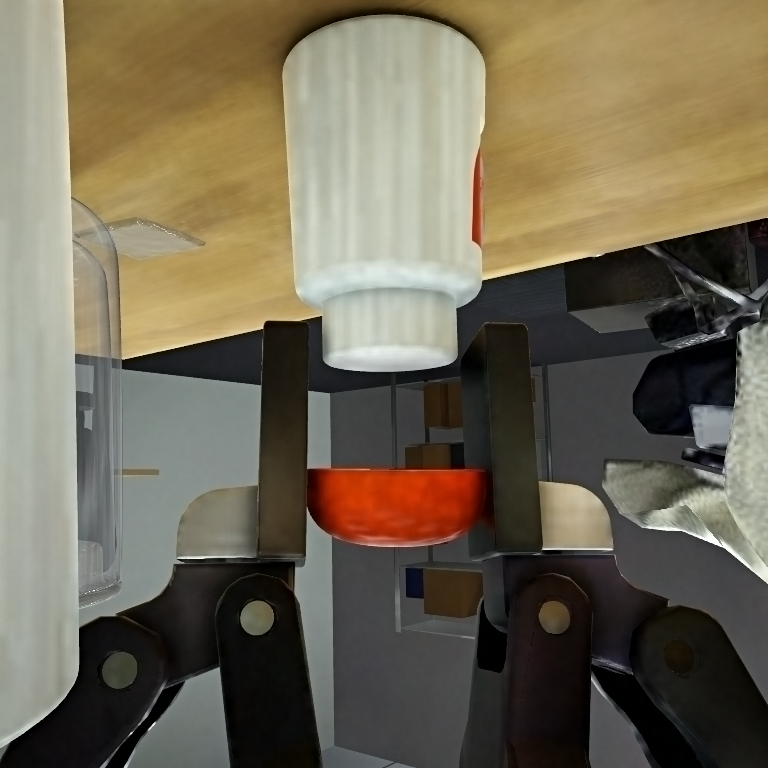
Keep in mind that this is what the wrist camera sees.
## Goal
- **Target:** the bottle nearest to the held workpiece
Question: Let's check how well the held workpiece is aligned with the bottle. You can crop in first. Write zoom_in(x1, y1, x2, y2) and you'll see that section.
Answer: zoom_in(180, 260, 510, 590)
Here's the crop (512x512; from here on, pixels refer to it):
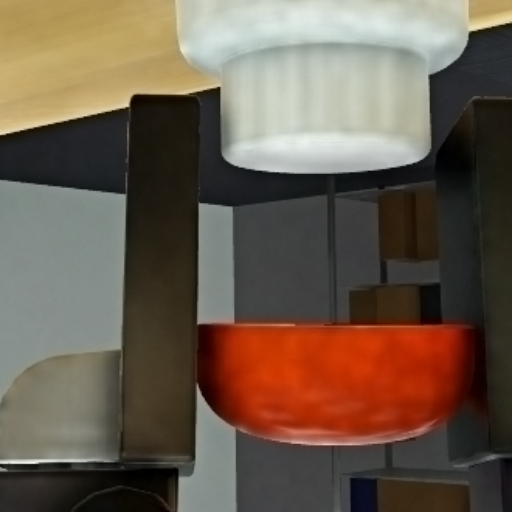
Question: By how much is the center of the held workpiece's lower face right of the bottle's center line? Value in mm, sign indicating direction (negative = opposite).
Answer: 0
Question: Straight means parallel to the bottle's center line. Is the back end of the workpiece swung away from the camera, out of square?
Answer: Yes
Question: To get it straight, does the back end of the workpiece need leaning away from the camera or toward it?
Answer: Toward the camera
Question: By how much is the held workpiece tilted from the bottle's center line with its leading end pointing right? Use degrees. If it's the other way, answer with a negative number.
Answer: 2
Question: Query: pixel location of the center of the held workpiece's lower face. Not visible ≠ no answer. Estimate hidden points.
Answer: (334, 324)
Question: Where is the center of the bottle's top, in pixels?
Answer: (326, 159)
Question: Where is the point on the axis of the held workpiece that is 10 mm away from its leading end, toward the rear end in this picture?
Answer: (334, 420)
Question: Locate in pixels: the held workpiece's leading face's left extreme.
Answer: (193, 323)
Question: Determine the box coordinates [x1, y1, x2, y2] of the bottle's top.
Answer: [223, 140, 432, 174]
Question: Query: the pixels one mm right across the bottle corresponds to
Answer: 9.5
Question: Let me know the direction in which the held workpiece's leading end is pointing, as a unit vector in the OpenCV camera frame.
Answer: [0.00, -0.99, 0.10]
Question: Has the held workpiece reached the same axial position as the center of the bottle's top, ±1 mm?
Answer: no
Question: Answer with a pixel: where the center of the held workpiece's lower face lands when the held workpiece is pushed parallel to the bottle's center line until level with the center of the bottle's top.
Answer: (330, 163)
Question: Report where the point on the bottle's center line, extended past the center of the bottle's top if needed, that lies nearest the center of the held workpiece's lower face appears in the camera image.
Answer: (330, 323)
